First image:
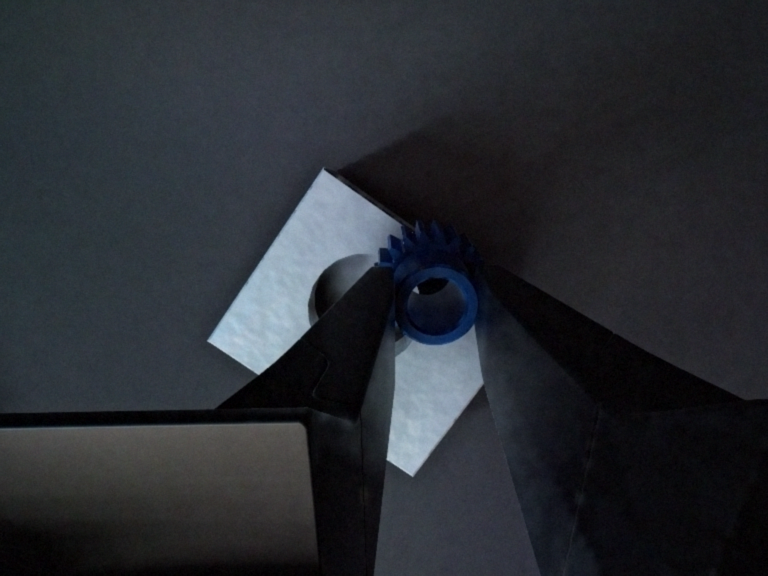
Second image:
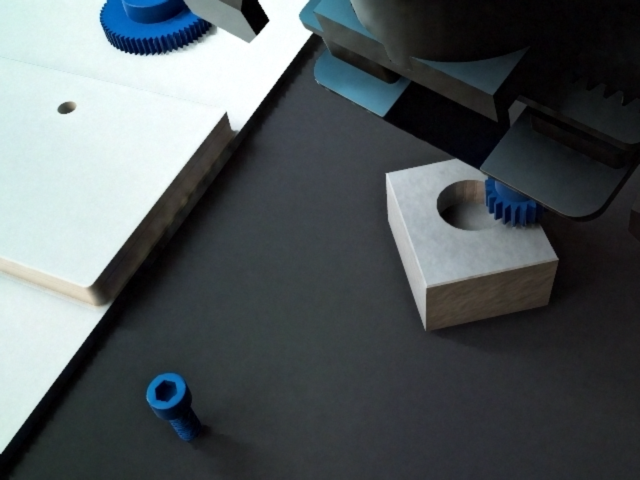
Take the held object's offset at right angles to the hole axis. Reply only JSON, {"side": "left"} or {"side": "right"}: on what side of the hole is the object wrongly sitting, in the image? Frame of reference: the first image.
{"side": "right"}

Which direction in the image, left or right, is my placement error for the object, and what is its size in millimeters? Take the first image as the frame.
Right, 13.1 mm

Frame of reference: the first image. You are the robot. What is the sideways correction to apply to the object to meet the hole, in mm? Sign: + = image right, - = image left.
-13.1 mm

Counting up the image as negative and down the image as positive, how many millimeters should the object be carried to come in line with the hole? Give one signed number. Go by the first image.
+9.1 mm

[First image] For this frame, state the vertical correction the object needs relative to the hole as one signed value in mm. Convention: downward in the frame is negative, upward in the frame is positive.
-9.1 mm

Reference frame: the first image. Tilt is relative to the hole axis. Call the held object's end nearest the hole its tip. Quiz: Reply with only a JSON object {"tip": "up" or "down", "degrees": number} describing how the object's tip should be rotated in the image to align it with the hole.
{"tip": "down", "degrees": 10.1}

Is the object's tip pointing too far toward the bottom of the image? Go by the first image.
No

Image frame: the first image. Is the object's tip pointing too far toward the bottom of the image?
No
